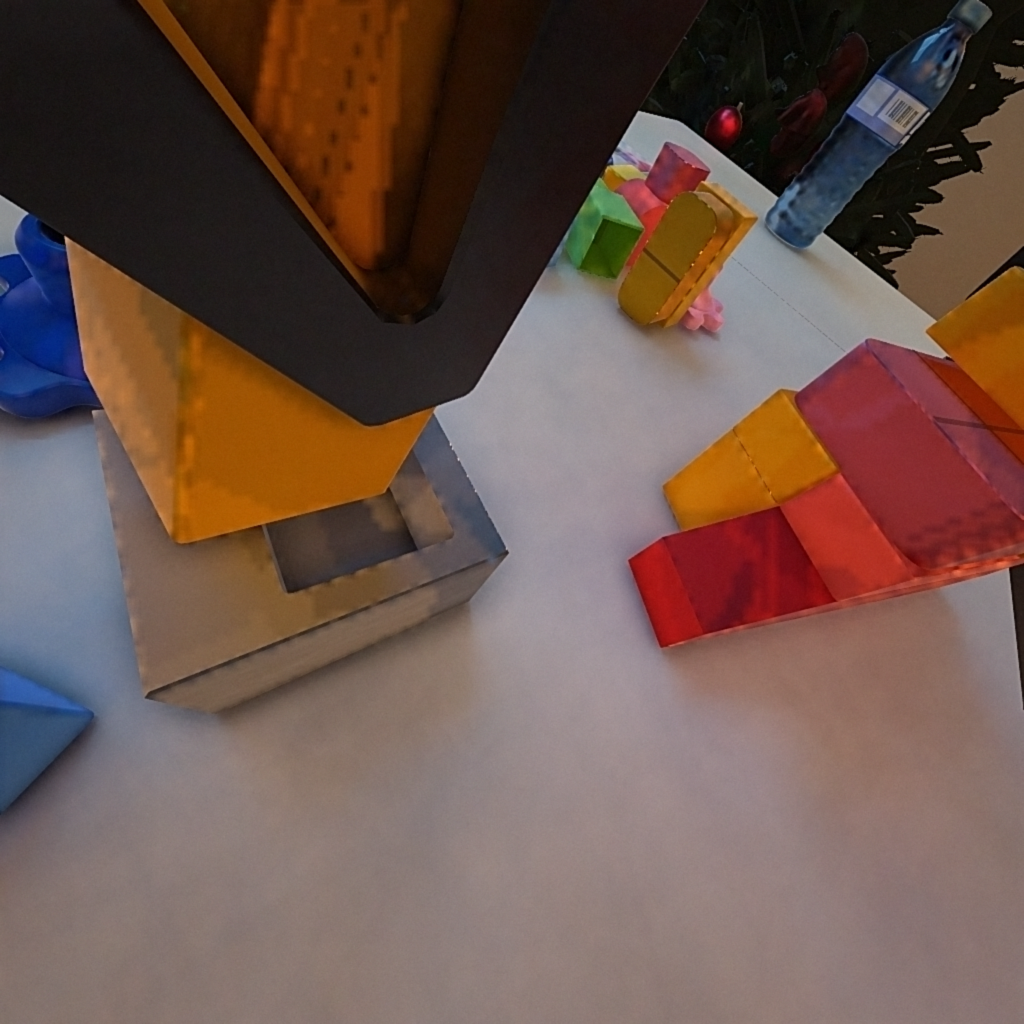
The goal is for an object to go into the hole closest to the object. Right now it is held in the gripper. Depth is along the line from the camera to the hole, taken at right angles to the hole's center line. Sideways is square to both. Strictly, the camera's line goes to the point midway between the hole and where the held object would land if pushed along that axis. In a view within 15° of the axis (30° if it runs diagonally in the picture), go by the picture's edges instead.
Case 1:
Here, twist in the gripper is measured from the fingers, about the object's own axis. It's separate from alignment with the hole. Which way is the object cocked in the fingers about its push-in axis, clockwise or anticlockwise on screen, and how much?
anticlockwise, 9.6°

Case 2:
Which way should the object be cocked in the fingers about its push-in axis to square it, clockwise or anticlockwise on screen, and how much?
clockwise, 9.6°

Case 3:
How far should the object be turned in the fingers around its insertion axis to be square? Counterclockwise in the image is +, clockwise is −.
-9.6°

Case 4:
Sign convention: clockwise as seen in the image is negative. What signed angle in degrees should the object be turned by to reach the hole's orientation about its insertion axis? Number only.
-9.7

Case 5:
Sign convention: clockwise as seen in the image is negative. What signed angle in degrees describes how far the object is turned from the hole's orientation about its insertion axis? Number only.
9.7

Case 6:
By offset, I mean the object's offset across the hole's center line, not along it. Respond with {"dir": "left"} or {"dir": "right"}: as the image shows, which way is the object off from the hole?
{"dir": "left"}

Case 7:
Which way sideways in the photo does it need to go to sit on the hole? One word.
right

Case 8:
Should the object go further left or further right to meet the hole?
right

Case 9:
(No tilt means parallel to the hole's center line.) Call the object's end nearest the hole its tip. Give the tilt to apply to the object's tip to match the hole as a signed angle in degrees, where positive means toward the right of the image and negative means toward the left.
+17.0°

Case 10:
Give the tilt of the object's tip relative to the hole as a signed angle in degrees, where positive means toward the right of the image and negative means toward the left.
-17.0°

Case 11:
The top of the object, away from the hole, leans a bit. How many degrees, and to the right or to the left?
17.0° to the right

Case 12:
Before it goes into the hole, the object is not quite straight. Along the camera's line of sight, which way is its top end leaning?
Away from the camera
